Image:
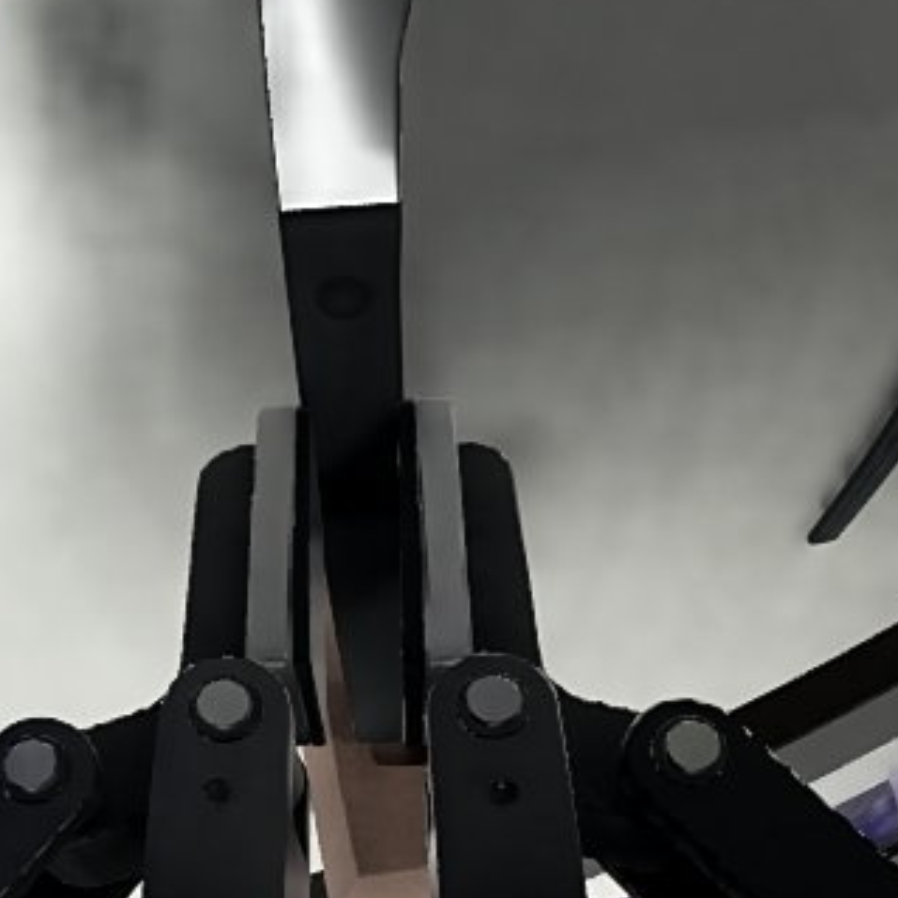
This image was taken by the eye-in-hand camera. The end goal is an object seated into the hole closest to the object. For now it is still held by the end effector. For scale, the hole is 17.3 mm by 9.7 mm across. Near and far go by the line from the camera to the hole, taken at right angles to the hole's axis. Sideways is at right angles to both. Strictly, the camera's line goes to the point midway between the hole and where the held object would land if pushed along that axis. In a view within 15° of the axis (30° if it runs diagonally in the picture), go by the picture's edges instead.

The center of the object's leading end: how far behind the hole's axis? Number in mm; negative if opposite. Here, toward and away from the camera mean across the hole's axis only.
-3
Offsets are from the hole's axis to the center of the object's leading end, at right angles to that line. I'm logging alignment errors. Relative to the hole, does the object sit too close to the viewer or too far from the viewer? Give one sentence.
It sits too close to the viewer.
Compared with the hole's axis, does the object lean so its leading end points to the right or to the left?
right
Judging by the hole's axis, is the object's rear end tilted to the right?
no
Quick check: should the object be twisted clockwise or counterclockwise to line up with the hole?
counterclockwise
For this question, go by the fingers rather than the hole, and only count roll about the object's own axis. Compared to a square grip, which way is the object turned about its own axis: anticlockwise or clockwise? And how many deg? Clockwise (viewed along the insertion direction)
anticlockwise, 2 deg
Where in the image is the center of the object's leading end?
[381, 738]
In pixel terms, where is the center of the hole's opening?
[414, 743]
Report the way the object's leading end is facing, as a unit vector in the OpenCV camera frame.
[0.04, 0.82, 0.58]
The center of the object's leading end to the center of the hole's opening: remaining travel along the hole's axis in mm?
3 mm
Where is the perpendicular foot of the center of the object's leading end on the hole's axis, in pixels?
[417, 736]
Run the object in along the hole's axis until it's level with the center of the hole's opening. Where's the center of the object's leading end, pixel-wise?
[379, 745]
